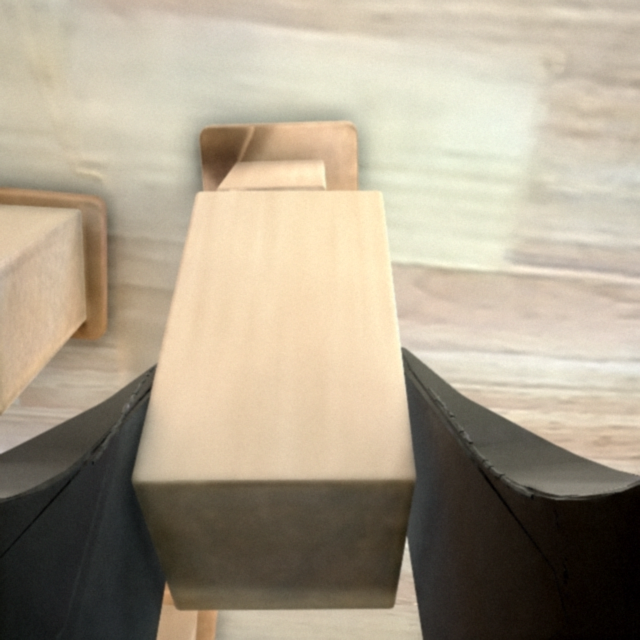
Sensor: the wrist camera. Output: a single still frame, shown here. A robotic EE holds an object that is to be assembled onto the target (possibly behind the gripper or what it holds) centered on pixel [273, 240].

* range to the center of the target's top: 20.5 cm
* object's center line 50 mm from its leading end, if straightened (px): [284, 343]
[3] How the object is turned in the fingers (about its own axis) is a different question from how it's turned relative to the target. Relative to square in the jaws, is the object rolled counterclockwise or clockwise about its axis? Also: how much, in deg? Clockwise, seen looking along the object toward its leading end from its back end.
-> counterclockwise, 1°
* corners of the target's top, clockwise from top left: [214, 187], [326, 184], [329, 289], [222, 292]
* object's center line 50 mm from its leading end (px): [285, 425]
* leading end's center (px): [293, 264]
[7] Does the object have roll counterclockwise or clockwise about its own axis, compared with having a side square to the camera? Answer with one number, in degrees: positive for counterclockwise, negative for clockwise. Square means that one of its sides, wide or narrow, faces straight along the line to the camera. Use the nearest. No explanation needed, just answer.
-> 4
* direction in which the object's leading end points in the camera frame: [0.00, -0.69, 0.73]
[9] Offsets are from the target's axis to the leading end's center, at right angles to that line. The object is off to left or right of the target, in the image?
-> Right
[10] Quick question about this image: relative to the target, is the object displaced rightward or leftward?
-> It's displaced rightward.
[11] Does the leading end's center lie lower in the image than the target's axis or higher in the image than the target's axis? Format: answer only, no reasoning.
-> higher
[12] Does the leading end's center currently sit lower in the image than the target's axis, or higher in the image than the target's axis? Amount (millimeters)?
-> higher, 1.7 mm
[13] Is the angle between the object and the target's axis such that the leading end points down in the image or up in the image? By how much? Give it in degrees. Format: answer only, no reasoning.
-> up, 22°
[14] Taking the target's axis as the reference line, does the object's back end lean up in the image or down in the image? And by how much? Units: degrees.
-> down, 22°
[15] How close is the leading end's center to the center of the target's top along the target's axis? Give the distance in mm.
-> Hard to tell when looking along the axis: probably 24 to 46 mm. A look from the side would help.
